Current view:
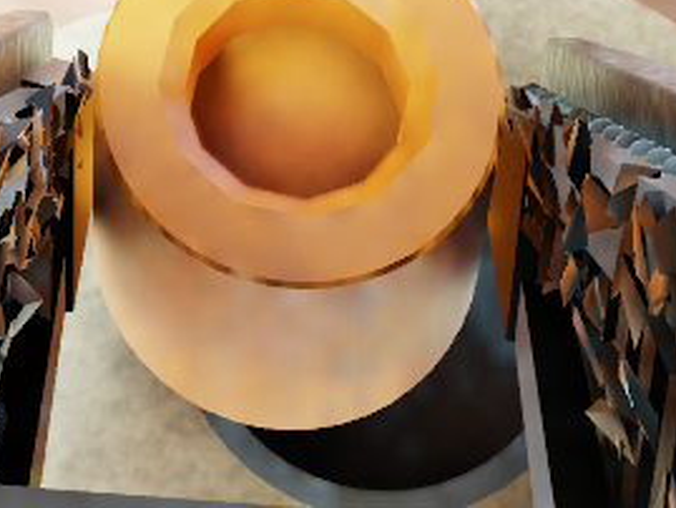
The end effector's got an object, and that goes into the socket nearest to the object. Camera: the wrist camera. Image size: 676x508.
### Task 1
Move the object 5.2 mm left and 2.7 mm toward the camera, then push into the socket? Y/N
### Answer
No. That move goes the wrong way. Tilt the object's rear end 9 degrees left and 7 degrees away from the camera, pivoting on its bottom. Shift the object 5.2 mm right and 2.7 mm toward the camera. Then guide it straight in.

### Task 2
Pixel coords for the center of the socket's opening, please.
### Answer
(377, 287)

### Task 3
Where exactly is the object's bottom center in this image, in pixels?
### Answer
(284, 221)

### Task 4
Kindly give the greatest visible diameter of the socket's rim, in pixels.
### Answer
380 px

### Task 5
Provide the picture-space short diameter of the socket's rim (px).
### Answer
371 px

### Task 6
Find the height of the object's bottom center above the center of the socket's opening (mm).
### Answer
13.2 mm

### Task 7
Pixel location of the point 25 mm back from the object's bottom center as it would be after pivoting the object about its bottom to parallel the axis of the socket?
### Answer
(222, 77)

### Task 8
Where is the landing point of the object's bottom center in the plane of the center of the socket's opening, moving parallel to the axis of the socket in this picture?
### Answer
(309, 279)

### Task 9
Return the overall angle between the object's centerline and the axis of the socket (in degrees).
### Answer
11 degrees
